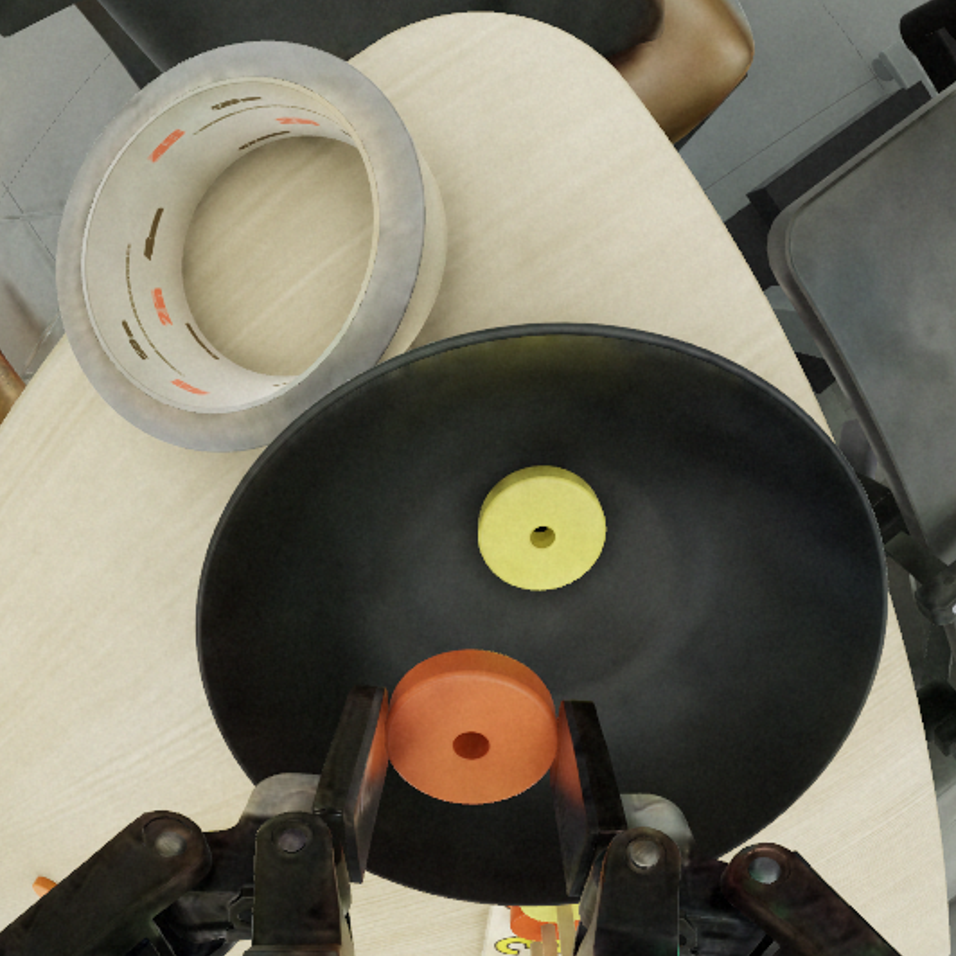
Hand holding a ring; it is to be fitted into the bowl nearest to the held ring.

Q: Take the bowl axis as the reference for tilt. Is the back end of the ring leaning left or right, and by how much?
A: Right, 2°
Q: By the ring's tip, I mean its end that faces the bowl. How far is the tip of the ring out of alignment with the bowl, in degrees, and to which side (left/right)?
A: 2 degrees, left
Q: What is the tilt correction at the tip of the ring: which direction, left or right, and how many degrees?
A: Right, 2°
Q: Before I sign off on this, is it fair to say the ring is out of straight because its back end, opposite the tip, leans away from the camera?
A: No
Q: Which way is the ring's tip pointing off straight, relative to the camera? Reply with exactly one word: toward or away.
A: away
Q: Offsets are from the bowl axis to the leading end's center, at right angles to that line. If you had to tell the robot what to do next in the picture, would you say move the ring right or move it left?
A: I'd say move it right.
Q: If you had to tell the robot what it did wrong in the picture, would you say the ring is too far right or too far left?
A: I'd say it's too far left.
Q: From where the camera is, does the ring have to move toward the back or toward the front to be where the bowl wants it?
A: back
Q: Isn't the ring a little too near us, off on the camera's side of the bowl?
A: Yes
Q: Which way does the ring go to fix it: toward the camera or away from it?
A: Away from the camera, 3.7 mm.
